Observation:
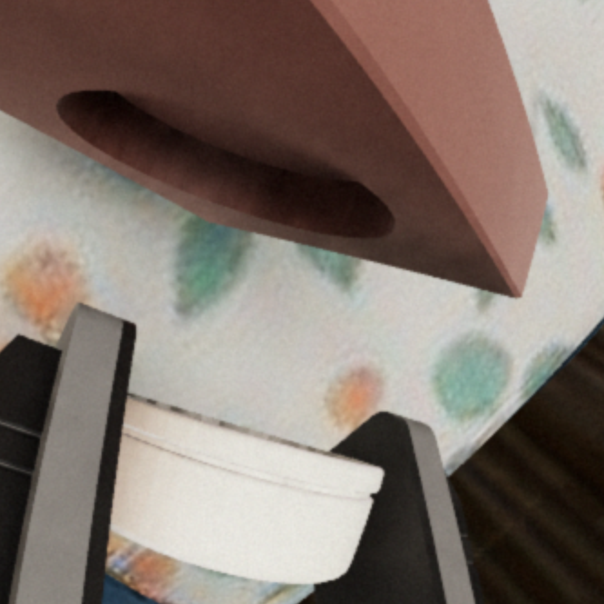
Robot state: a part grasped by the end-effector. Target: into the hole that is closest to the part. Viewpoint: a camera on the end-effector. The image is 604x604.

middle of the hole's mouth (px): (222, 173)
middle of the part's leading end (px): (239, 428)
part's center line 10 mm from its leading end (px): (217, 502)
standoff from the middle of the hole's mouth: 28.8 mm
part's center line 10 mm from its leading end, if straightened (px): (214, 499)
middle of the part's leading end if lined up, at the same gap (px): (142, 399)
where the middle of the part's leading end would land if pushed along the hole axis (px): (315, 213)
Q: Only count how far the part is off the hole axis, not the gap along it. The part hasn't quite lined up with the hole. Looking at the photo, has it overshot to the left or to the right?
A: It has overshot to the right.
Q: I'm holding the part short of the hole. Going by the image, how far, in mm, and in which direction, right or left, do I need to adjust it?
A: 12.5 mm, left
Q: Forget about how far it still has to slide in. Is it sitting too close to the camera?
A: No
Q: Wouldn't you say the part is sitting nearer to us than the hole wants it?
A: No
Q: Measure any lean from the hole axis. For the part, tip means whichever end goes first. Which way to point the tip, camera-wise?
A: Toward the camera.
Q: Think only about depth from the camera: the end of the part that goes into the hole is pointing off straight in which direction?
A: Away from the camera
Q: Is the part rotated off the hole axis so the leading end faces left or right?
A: left
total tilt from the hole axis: 9°
